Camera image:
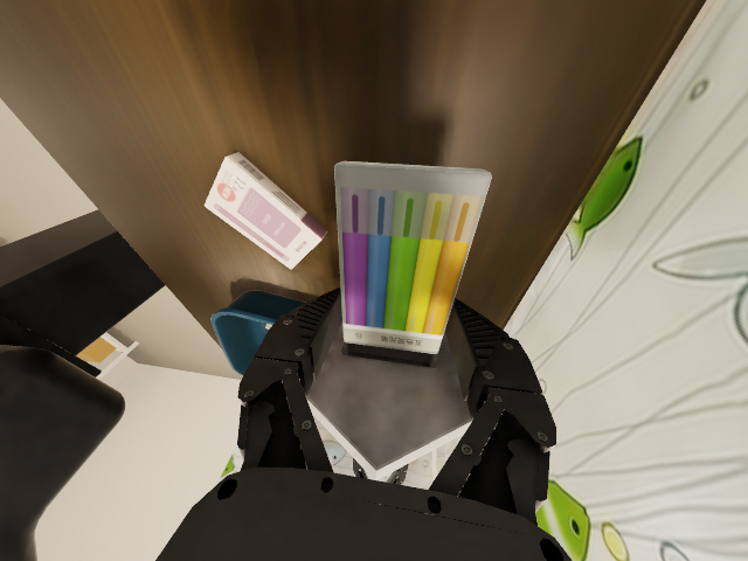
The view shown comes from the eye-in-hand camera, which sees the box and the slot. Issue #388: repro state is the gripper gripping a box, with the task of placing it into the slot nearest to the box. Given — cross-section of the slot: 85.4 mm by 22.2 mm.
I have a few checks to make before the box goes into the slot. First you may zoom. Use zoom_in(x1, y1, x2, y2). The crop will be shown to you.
zoom_in(230, 150, 550, 470)
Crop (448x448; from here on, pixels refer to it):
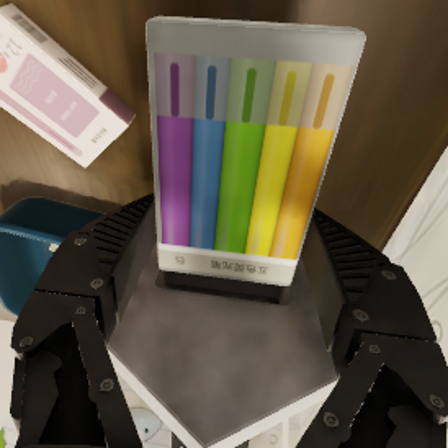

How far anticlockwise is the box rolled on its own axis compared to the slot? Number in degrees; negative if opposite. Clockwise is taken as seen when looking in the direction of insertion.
+1

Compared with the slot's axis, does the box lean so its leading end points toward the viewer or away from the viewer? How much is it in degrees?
toward, 8°

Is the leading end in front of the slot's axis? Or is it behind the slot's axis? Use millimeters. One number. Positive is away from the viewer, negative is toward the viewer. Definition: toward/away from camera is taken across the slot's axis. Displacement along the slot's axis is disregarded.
-0.7

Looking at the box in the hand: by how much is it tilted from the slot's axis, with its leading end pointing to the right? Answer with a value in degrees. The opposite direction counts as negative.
0
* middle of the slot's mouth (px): [222, 280]
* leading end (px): [223, 269]
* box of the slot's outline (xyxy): [154, 257, 290, 306]
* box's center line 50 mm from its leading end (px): [231, 205]
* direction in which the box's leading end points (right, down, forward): [-0.04, 0.84, 0.55]
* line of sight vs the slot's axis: 31°
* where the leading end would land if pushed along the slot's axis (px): [222, 281]
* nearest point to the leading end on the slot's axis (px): [223, 268]
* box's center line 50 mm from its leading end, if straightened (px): [229, 214]
